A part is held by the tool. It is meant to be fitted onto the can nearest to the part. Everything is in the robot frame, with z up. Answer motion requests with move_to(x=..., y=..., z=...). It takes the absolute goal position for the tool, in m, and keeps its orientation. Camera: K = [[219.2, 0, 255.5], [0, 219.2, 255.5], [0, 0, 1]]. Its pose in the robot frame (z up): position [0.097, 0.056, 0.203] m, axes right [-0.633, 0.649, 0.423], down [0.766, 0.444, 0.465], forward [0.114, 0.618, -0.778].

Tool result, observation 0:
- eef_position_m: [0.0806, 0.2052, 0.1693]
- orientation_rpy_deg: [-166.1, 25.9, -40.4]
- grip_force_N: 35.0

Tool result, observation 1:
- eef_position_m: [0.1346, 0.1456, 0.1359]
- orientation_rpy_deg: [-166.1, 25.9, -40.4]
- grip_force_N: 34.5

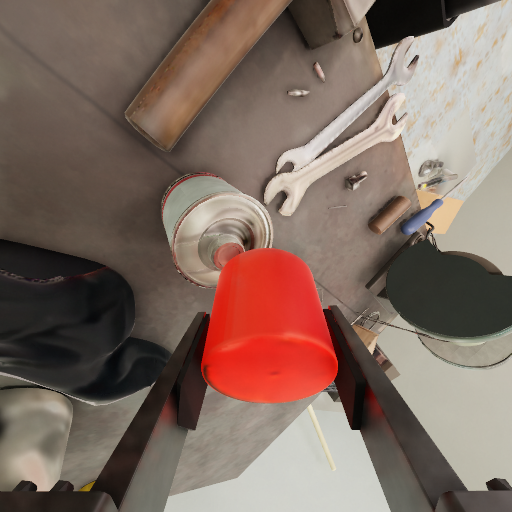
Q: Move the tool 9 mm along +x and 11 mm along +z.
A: move_to(x=0.1436, y=0.1456, z=0.1469)
